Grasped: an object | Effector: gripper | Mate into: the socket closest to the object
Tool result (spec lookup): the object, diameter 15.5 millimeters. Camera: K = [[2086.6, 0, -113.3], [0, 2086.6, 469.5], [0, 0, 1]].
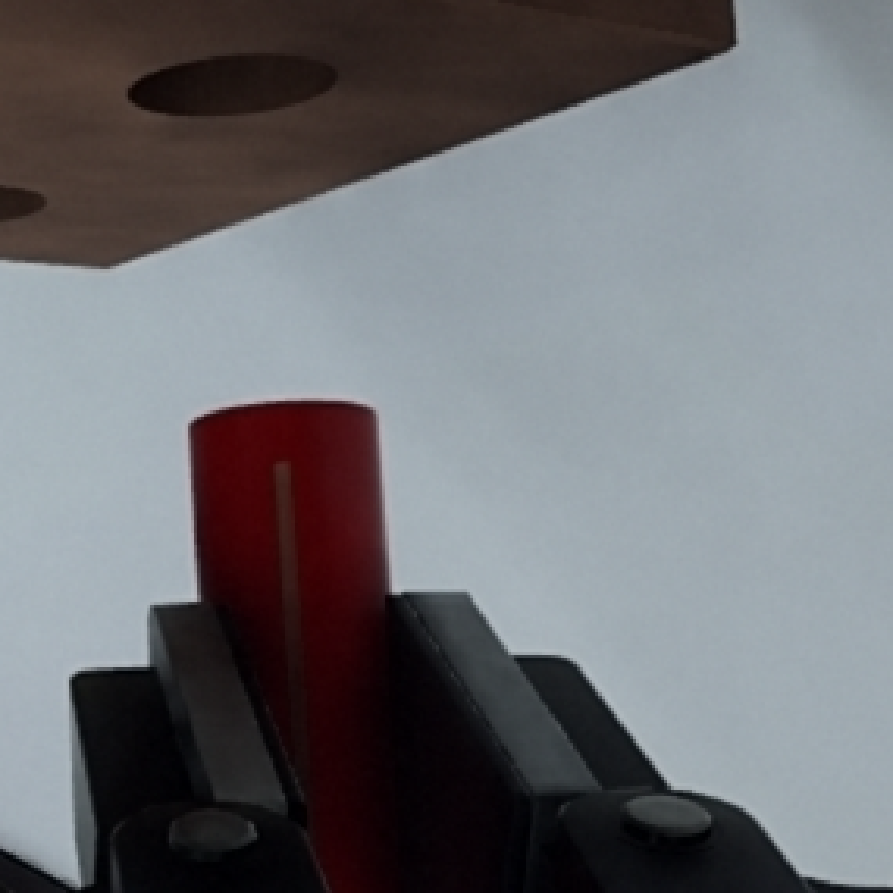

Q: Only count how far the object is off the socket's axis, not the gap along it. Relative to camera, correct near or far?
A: Near
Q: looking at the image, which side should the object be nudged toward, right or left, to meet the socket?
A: left
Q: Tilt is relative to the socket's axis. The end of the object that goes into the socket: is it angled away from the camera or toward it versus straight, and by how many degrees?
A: Away from the camera, 3°
